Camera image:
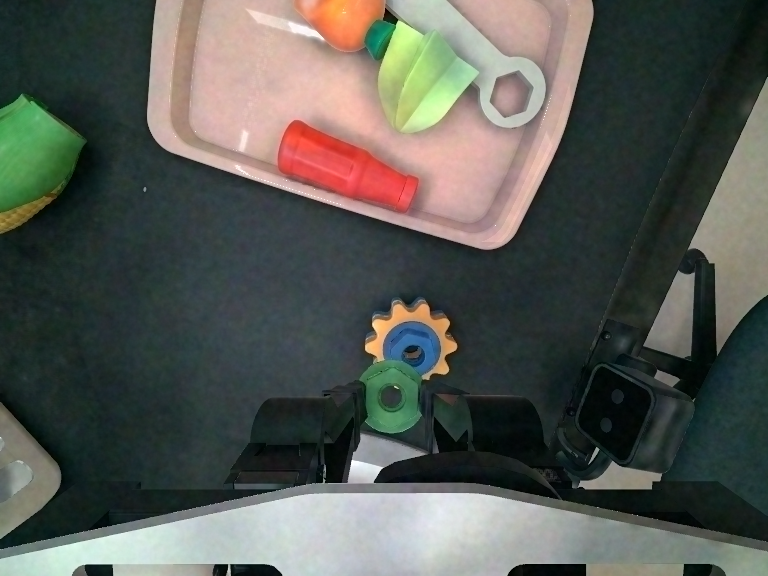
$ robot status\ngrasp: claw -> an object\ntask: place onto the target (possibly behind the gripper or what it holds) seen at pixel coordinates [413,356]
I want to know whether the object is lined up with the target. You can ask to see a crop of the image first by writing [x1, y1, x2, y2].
[290, 310, 430, 450]
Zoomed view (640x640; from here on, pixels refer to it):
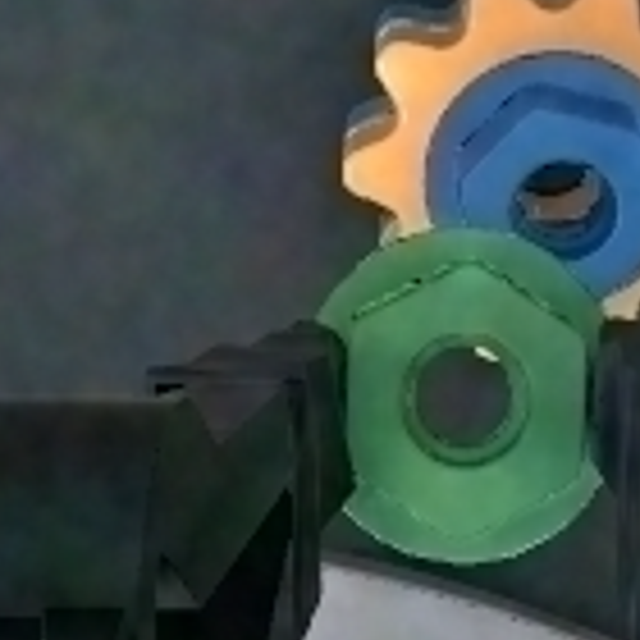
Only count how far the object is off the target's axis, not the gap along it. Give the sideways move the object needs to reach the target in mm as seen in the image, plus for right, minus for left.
+14.5 mm
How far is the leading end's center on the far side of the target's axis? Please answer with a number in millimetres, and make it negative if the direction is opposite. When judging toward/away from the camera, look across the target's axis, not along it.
6.6
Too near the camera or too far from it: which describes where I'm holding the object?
Too far from it.
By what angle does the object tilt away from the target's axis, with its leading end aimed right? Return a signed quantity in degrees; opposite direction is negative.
-3
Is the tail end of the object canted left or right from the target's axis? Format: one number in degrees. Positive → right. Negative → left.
3
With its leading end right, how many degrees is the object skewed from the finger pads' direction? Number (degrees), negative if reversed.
-1
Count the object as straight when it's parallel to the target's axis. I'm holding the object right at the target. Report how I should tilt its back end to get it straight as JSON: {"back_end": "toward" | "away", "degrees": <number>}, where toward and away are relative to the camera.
{"back_end": "away", "degrees": 21}
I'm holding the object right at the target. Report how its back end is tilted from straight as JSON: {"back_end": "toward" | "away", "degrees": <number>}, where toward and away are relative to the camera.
{"back_end": "toward", "degrees": 21}
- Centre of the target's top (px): (564, 212)
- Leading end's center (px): (462, 390)
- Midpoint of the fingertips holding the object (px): (472, 390)
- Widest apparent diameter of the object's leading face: 334 px
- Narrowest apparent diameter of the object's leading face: 321 px
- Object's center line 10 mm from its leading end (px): (464, 397)
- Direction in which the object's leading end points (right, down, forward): [-0.01, 0.20, 0.98]
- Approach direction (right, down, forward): [-0.01, -0.18, 0.98]
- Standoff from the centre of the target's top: 29.8 mm
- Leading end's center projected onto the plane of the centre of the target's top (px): (454, 280)
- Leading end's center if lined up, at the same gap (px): (588, 311)
